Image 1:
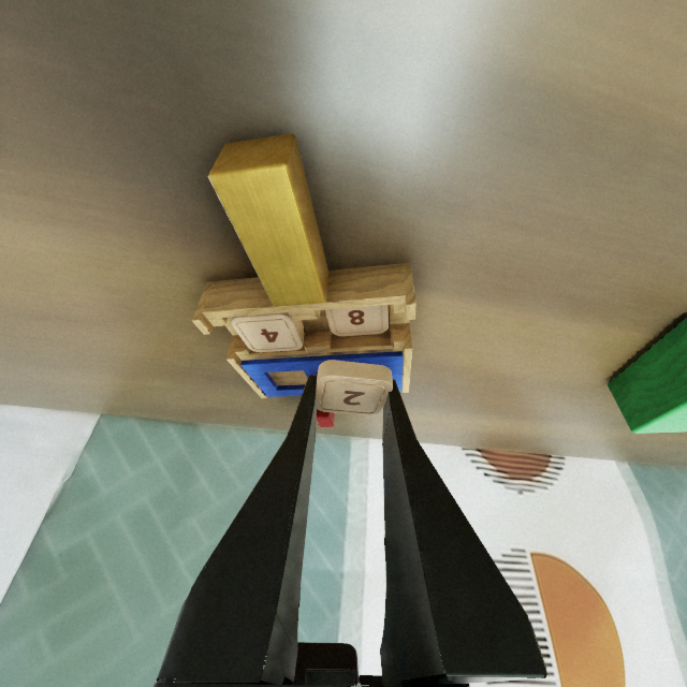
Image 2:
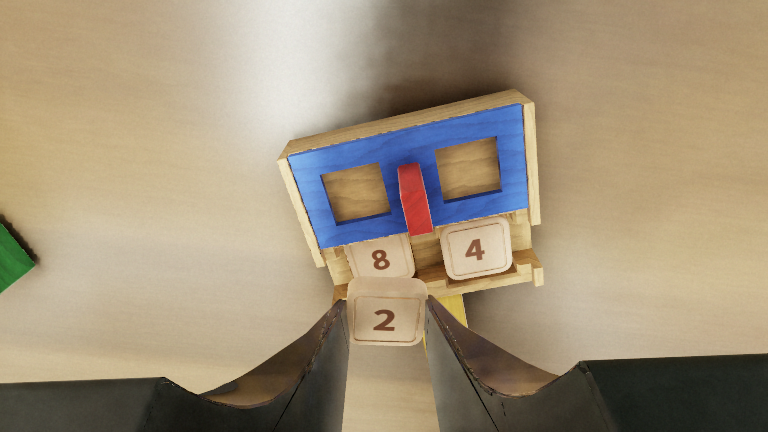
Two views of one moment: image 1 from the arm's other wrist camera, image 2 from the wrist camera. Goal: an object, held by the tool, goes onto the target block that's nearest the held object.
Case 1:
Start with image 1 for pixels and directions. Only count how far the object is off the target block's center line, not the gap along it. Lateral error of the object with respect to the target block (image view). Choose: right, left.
Left

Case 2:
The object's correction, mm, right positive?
2.5 mm

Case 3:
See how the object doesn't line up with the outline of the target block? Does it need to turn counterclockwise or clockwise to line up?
counterclockwise

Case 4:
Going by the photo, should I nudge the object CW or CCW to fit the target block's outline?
Nudge it 17° CCW.

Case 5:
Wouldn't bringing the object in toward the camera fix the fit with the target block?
Yes

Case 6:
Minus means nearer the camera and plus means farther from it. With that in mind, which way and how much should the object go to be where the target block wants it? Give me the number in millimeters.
-1.6 mm

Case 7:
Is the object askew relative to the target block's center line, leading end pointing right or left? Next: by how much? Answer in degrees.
0°

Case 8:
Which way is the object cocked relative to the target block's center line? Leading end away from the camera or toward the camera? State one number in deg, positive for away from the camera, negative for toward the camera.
5

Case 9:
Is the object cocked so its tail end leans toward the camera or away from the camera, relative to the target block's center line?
toward

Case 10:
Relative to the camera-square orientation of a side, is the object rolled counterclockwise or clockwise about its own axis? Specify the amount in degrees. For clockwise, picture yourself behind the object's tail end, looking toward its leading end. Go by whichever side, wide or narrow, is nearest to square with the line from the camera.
clockwise, 10°

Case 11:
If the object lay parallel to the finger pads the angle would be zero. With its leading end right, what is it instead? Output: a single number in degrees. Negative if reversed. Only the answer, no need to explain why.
0

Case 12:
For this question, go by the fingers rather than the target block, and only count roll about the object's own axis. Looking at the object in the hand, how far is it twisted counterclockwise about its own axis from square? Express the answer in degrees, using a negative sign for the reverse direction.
-6
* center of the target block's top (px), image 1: (357, 318)
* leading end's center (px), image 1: (351, 381)
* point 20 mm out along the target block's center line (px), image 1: (357, 355)
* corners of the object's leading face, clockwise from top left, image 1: (319, 357), (395, 365), (377, 401), (314, 395)
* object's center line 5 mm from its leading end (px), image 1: (351, 392)
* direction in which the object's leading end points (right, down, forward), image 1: [0.02, -0.77, 0.63]
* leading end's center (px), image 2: (385, 304)
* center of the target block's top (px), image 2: (379, 259)
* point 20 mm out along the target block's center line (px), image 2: (379, 288)
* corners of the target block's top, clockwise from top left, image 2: (339, 239), (404, 225), (417, 278), (356, 290)
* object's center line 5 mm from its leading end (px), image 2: (386, 314)
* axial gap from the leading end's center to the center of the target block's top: 31.7 mm
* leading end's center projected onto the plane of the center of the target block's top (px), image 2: (385, 256)
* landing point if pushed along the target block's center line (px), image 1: (351, 320)
